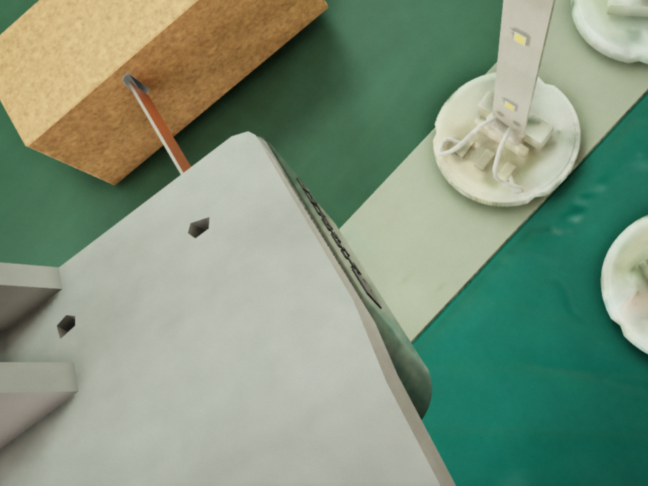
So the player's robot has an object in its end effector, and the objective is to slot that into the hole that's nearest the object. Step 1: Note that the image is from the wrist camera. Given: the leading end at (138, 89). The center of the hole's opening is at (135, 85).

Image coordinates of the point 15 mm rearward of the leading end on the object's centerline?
(158, 125)

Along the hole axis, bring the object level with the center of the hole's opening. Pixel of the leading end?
(136, 86)

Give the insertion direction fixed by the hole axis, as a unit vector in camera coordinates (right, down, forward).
[-0.55, -0.76, 0.34]

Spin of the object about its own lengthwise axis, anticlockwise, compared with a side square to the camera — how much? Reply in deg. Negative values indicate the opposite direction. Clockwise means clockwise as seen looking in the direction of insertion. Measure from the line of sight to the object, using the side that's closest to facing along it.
16

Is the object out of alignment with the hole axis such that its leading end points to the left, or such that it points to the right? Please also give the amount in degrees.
Right, 4°

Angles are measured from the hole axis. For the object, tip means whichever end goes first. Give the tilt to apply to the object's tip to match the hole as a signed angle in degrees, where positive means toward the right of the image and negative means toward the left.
-4°

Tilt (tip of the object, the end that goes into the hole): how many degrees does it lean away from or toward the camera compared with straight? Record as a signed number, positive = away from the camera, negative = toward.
2°

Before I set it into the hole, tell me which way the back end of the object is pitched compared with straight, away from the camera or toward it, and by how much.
Toward the camera by 2°

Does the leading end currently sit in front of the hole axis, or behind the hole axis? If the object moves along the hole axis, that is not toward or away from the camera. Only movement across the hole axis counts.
Behind

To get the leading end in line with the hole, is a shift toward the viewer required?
Yes
